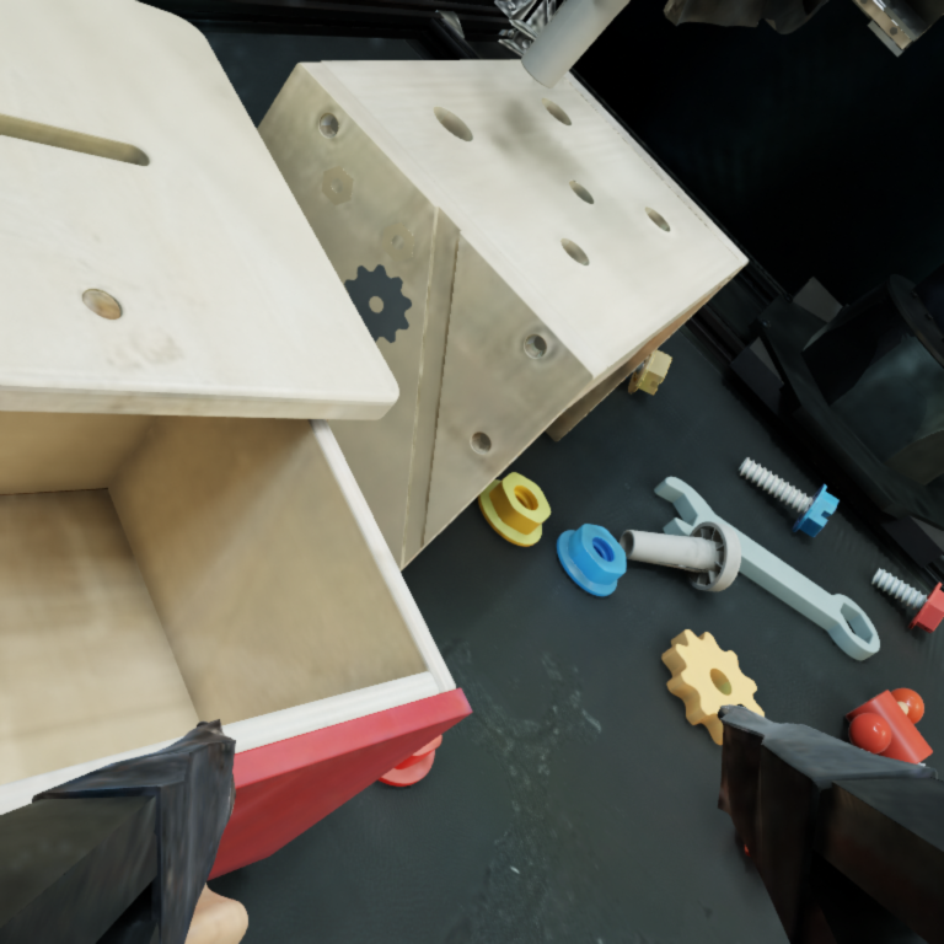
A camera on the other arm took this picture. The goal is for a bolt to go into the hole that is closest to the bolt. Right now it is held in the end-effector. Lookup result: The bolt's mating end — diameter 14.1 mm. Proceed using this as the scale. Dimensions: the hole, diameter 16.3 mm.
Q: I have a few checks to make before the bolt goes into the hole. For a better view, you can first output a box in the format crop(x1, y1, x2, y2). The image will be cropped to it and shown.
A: crop(370, 0, 700, 330)
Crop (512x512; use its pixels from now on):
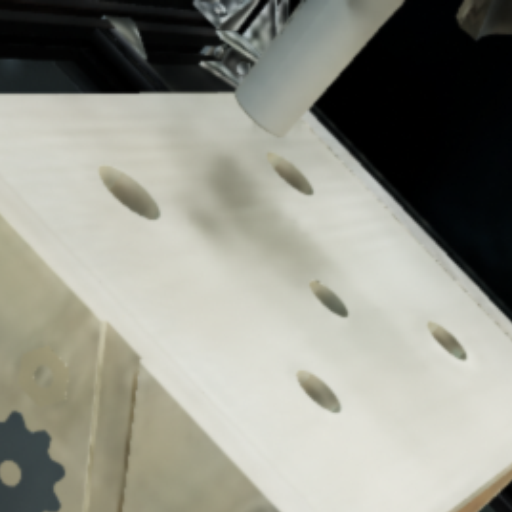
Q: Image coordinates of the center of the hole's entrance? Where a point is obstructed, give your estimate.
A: (129, 192)
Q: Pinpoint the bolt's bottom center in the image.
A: (259, 114)
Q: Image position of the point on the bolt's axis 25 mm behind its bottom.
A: (339, 14)
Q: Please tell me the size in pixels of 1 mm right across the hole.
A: 4.8
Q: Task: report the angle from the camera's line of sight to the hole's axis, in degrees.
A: 70.5 degrees
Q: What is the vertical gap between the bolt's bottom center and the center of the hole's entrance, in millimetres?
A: 30 mm
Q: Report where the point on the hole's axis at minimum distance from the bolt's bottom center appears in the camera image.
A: (217, 78)
